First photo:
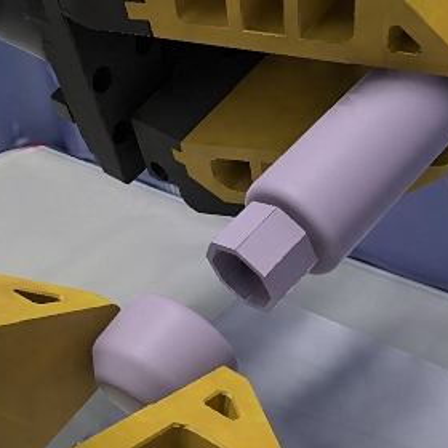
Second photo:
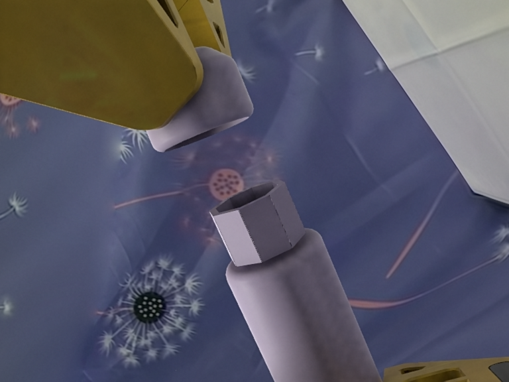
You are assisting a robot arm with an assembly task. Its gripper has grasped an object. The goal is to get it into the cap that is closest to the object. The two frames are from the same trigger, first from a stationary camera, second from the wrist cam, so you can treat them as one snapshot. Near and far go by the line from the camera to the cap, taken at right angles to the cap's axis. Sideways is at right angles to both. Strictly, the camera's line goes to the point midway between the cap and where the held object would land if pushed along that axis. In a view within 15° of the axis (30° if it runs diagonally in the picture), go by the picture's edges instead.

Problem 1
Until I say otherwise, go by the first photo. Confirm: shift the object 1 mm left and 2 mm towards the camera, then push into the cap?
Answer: Not yet. Tilt the object's tail end 6° left and 4° away from the camera, pivoting on its leading end. Then make that move, and push it straight in.
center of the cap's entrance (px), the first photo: (188, 332)
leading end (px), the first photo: (240, 278)
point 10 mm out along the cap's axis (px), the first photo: (222, 289)
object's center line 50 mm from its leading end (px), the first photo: (401, 113)
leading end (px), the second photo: (246, 196)
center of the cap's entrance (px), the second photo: (206, 134)
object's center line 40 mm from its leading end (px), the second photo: (319, 361)
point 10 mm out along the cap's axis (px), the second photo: (225, 180)
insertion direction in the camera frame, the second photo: [-0.38, -0.92, -0.07]
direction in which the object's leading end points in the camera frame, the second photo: [-0.40, -0.90, -0.20]
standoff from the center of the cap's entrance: 15 mm
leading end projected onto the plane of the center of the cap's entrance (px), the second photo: (218, 129)
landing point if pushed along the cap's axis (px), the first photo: (193, 341)
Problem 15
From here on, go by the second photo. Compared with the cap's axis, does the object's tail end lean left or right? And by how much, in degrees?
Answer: right, 2°
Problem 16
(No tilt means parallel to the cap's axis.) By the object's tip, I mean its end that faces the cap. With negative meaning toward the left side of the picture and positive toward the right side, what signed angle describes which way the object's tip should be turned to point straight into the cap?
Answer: +2°
